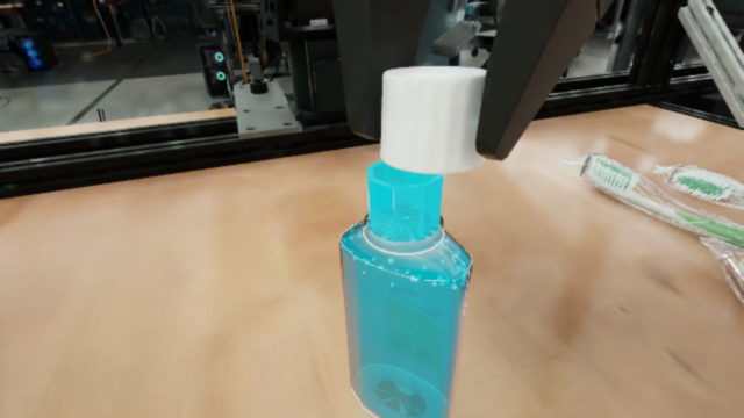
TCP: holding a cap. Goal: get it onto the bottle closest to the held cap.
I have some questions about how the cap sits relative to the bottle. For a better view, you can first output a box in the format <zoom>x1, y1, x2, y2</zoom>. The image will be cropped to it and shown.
<zoom>300, 60, 550, 310</zoom>
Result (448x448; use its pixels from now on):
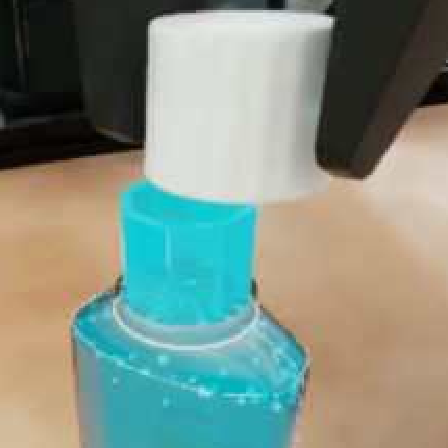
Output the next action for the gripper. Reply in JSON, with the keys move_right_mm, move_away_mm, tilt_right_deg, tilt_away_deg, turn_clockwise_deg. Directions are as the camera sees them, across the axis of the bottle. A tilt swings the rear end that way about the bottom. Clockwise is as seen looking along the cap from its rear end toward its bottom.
{"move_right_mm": -6.2, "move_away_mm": -0.1, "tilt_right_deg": 0, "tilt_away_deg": -5, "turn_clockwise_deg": 0}
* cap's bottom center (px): (236, 173)
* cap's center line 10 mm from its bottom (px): (240, 92)
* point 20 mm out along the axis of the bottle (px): (189, 39)
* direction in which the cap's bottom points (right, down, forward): [0.01, 0.90, 0.43]
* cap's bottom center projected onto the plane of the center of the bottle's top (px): (234, 200)
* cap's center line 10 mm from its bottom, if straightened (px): (240, 94)
